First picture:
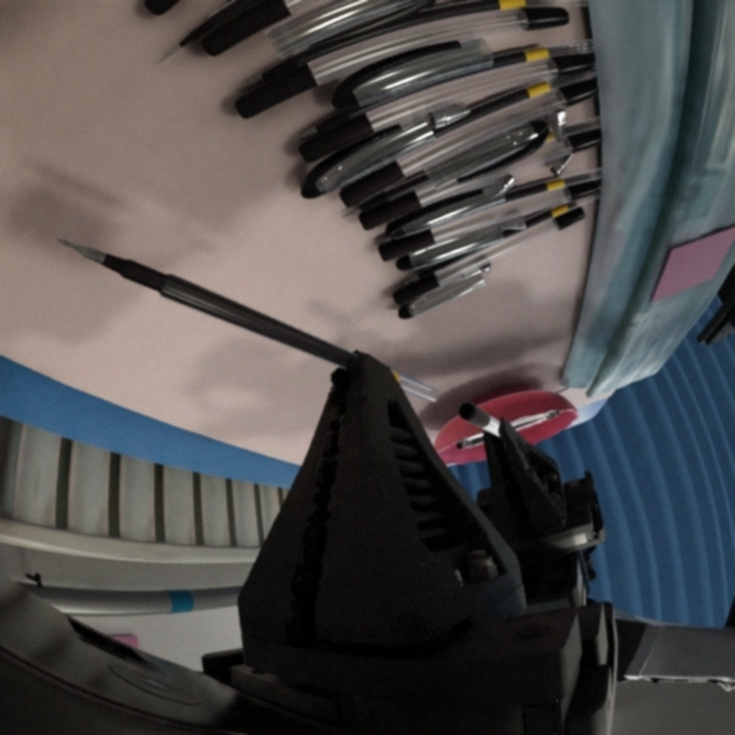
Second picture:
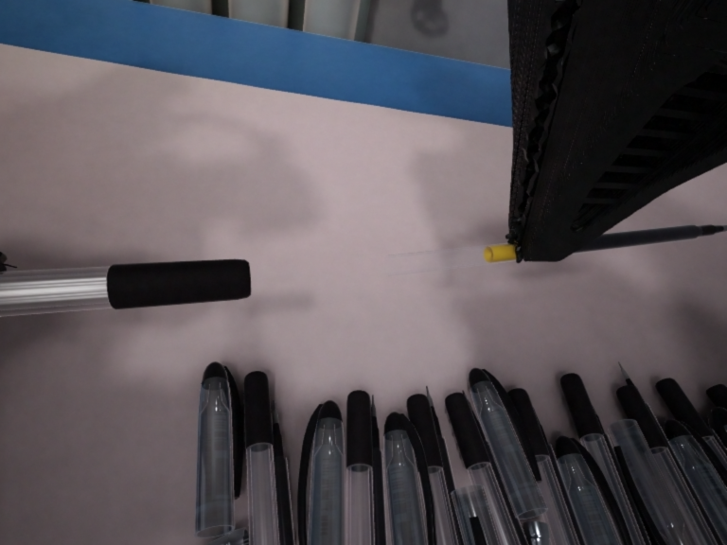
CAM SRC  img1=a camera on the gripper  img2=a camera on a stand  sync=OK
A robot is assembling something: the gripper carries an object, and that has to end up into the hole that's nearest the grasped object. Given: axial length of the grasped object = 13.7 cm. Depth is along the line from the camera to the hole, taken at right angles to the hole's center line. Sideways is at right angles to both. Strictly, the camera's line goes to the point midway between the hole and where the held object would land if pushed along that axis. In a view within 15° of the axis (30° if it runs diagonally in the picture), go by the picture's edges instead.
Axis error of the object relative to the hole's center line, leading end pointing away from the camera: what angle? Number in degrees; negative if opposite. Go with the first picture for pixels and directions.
3
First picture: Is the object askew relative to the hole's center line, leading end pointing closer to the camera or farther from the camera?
farther
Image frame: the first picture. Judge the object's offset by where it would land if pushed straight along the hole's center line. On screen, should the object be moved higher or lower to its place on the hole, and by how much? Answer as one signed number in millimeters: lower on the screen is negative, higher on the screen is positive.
+2 mm
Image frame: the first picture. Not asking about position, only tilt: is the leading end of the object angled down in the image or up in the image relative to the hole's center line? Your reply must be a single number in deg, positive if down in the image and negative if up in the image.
-4
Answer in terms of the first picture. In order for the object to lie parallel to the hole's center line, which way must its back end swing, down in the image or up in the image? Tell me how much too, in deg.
4° up
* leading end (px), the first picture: (433, 395)
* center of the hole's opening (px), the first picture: (466, 410)
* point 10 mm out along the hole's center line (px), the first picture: (458, 405)
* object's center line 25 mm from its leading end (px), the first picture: (402, 382)
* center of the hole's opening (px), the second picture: (249, 278)
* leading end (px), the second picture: (387, 265)
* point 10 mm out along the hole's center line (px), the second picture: (291, 276)
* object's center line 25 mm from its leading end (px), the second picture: (470, 256)
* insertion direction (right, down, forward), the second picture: [-0.93, 0.04, -0.35]
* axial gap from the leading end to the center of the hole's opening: 36 mm
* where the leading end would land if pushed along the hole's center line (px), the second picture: (248, 270)
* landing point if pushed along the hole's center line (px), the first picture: (464, 413)
